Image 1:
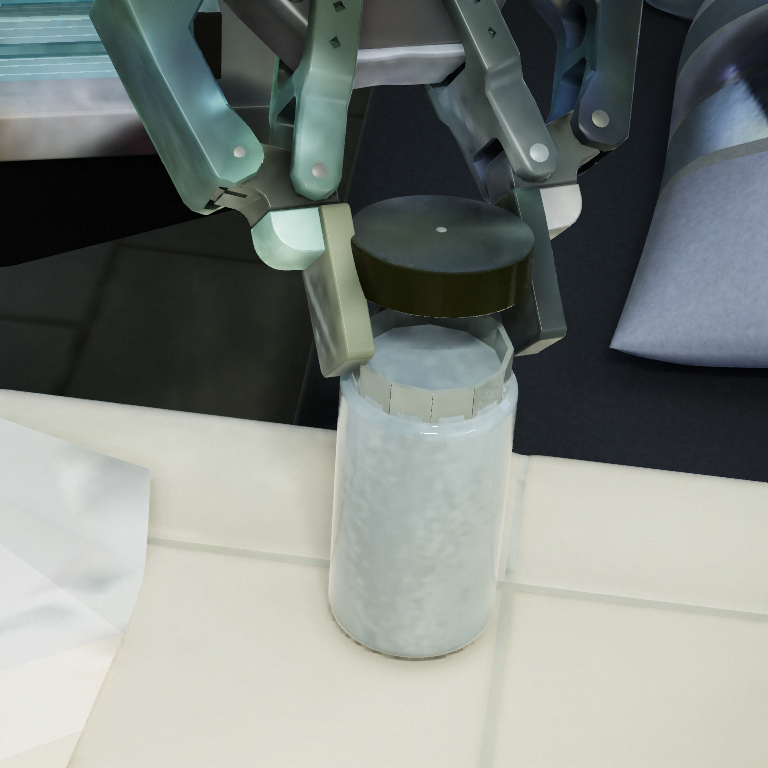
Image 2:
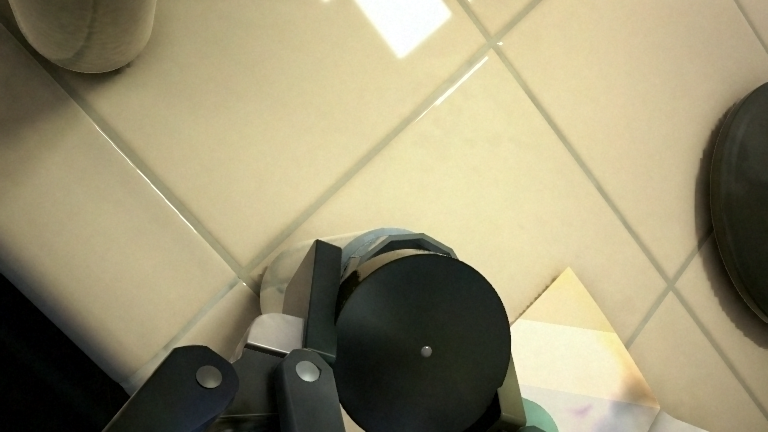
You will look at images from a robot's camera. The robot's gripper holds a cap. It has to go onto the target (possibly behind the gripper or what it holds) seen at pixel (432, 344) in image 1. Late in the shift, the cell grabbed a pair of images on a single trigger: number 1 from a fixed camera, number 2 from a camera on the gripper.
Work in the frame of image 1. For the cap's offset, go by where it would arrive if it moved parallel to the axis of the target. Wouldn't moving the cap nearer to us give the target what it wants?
Yes
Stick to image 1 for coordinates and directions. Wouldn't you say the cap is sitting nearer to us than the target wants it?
No
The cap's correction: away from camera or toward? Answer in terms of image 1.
Toward the camera.
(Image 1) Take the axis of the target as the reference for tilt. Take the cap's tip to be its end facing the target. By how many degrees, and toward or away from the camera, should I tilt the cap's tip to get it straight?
10.1 degrees, away from the camera.
